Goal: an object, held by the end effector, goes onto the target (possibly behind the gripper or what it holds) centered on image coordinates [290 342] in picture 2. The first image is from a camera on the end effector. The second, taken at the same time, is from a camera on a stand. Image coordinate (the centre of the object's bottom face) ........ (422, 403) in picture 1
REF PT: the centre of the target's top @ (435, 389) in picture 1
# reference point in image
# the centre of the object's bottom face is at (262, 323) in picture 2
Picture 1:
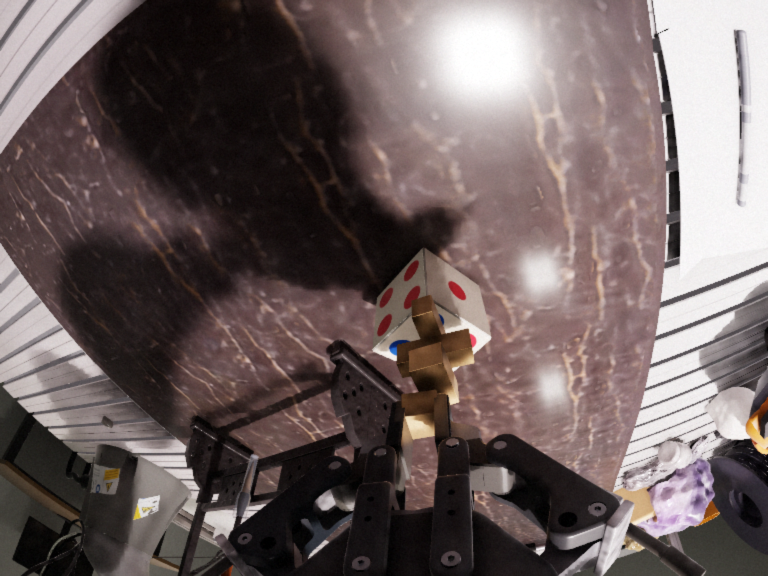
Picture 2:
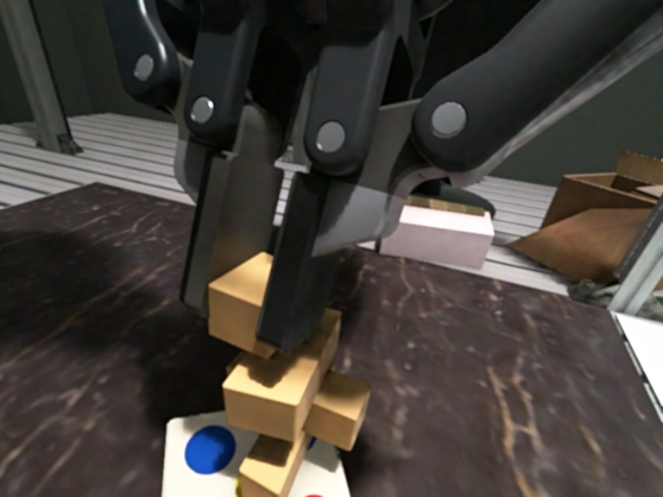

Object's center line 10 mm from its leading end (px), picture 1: (423, 418)
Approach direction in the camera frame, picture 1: [0.04, -0.60, 0.80]
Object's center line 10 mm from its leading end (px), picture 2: (263, 292)
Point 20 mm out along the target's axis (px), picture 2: (293, 282)
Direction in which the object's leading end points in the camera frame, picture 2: [-0.14, 0.88, 0.45]
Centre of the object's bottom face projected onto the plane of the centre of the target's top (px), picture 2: (262, 339)
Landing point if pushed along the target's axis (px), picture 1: (422, 394)
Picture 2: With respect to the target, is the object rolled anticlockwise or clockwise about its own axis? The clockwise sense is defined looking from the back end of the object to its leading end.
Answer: Clockwise
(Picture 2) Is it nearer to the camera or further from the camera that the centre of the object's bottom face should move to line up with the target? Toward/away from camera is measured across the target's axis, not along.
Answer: Nearer
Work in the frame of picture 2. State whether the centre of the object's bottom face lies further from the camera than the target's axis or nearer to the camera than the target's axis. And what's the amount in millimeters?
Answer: Further, 1.5 mm
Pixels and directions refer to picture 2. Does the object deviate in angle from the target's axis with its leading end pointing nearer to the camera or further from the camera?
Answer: Nearer
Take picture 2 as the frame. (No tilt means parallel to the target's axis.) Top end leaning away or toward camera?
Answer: away
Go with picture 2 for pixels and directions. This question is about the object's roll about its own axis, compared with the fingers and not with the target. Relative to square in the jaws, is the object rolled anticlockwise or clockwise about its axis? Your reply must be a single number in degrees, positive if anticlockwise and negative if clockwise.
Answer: +3
